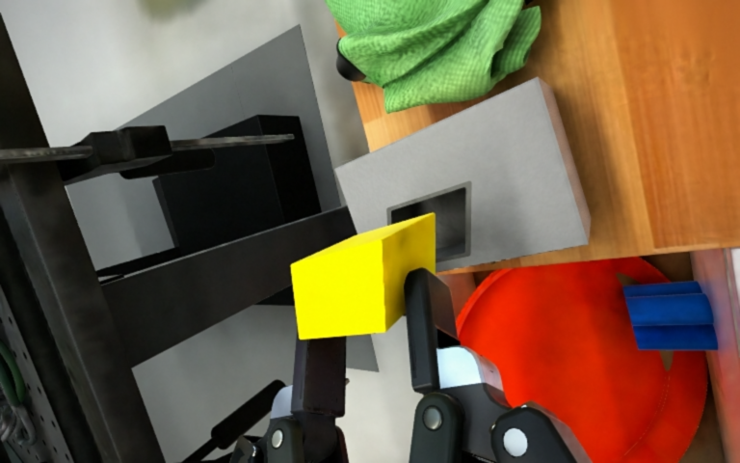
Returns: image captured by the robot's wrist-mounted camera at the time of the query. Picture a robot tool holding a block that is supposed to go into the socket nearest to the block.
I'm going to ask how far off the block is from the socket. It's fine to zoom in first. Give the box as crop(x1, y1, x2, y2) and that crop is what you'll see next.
crop(280, 150, 530, 400)
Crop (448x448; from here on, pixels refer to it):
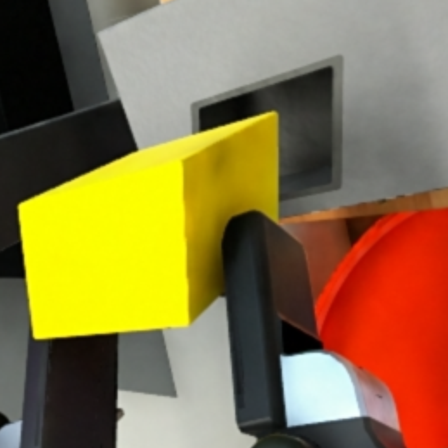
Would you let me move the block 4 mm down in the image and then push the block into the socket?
No. That move goes the wrong way. Move the block 4 mm up in the image. Then slide it straight in.
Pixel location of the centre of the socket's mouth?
(262, 144)
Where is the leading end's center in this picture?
(203, 193)
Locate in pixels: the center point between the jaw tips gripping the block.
(162, 258)
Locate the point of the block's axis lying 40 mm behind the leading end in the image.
(99, 261)
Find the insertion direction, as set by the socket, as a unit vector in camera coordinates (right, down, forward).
[0.52, -0.24, 0.82]
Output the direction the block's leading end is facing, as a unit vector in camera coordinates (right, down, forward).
[0.52, -0.24, 0.82]
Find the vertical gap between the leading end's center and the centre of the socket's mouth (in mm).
33 mm
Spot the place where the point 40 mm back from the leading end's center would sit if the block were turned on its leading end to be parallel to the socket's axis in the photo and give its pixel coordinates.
(99, 261)
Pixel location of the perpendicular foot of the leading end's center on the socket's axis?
(205, 179)
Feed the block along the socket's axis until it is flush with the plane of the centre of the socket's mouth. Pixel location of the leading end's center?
(260, 156)
